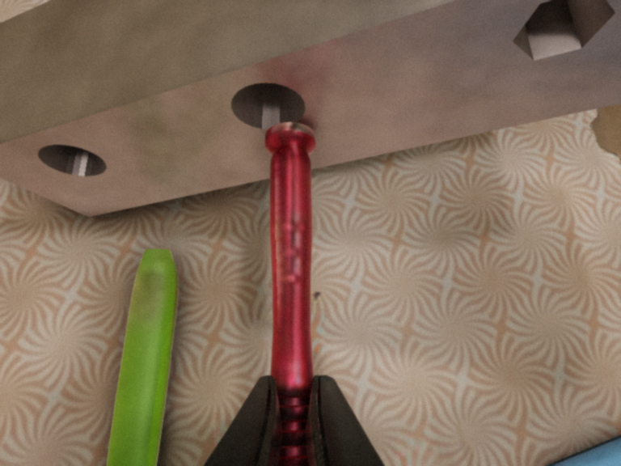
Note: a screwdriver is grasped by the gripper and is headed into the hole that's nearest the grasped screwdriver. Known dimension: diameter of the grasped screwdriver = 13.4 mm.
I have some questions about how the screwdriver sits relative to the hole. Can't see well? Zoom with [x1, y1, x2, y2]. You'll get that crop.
[130, 50, 430, 350]
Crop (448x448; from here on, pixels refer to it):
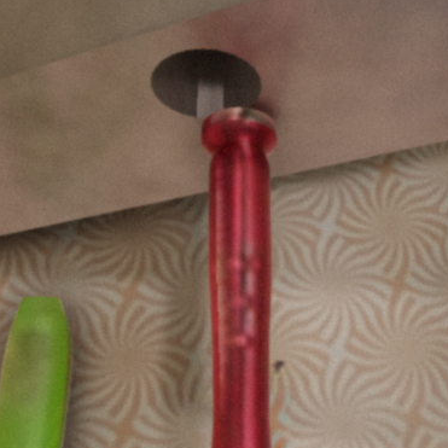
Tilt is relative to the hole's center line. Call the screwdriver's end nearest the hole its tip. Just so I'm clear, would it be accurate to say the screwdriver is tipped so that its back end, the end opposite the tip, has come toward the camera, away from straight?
Yes
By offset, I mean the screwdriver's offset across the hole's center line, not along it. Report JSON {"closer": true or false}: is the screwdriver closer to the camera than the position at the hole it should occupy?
{"closer": false}
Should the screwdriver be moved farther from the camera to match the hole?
No
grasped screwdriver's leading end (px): (239, 125)
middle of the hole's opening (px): (206, 86)
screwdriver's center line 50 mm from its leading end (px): (240, 405)
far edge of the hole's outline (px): (207, 118)
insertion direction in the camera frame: [-0.02, -0.93, 0.36]
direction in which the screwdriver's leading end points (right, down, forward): [-0.02, -0.92, 0.39]
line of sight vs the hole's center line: 53 degrees
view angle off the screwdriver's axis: 55 degrees
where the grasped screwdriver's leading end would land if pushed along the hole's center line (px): (239, 121)
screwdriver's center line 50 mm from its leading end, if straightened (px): (240, 407)
